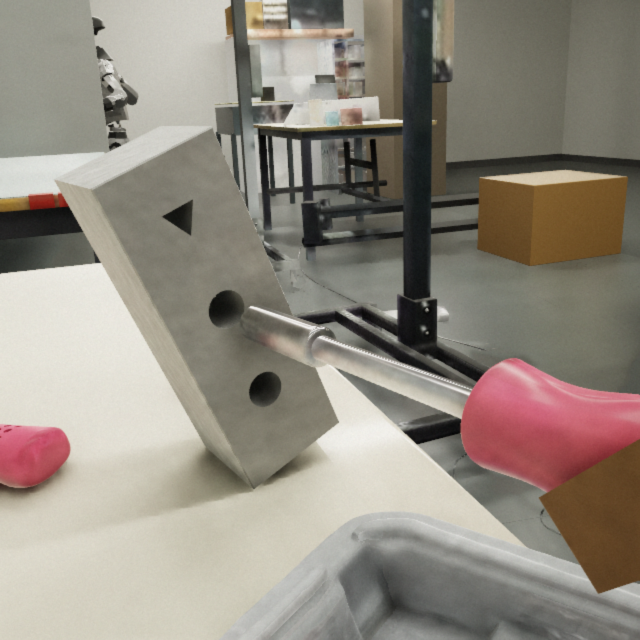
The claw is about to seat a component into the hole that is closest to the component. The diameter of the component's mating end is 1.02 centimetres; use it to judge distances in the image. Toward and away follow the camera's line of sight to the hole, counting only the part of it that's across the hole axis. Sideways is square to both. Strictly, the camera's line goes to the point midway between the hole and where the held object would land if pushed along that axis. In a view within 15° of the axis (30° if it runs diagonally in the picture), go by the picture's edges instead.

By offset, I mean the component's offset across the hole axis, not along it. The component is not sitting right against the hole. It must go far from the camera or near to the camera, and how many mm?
Near to the camera, by 4.9 mm.

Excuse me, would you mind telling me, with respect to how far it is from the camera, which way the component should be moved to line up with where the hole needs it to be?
Nearer the camera

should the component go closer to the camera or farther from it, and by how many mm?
closer to the camera, 4.9 mm

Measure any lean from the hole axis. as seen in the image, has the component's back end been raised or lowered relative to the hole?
it's been raised.

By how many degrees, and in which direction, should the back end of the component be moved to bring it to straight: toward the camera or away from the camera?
2°, away from the camera

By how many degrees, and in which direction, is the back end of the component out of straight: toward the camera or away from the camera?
2°, toward the camera

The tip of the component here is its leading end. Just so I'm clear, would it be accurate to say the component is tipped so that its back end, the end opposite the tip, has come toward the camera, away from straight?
Yes
